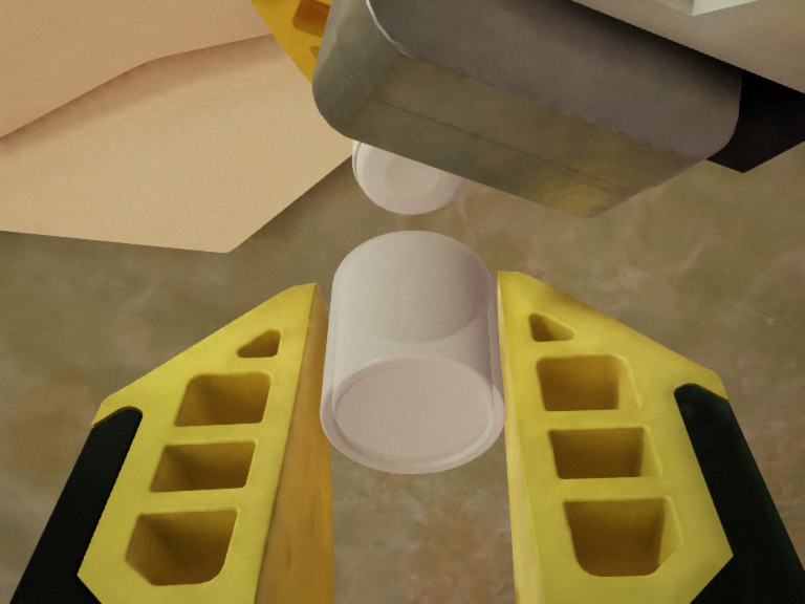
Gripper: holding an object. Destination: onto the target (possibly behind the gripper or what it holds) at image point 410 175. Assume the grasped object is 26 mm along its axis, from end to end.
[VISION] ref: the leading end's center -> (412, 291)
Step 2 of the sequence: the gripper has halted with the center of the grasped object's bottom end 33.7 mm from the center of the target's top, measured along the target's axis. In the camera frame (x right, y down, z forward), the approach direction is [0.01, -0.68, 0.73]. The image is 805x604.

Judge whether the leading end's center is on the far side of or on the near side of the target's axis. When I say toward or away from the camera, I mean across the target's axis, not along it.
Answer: near side
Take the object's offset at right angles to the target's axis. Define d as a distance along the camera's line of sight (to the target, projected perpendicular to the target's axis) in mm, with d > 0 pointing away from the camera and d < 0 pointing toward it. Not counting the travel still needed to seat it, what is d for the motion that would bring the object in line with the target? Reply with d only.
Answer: 1.6
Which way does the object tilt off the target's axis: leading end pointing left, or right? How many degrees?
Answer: left, 0.4 degrees
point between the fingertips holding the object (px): (410, 302)
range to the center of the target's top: 17.6 cm
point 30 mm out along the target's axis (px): (409, 283)
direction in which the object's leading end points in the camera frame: [0.01, -0.69, 0.72]
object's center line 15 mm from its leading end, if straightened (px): (412, 359)
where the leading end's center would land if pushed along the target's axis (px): (413, 168)
